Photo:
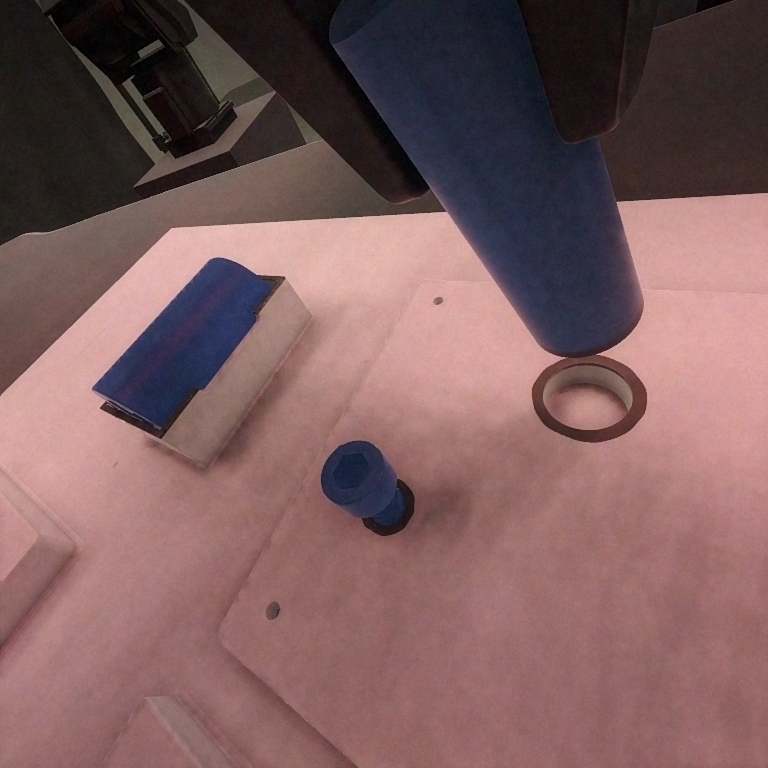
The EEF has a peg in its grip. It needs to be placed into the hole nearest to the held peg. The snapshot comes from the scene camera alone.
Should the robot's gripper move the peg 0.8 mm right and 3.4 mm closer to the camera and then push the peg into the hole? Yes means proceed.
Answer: No. That move goes the wrong way. Tilt the peg's upper end 15° right and 9° farther from the camera, pivoting on its leading end. Shift the peg 0.8 mm right and 3.4 mm farther from the camera. Then push it straight in.
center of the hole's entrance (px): (585, 394)
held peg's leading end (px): (583, 314)
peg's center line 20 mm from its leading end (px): (540, 225)
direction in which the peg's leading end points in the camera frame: [0.61, 0.43, 0.67]
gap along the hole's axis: 28.2 mm
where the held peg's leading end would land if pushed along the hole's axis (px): (580, 408)
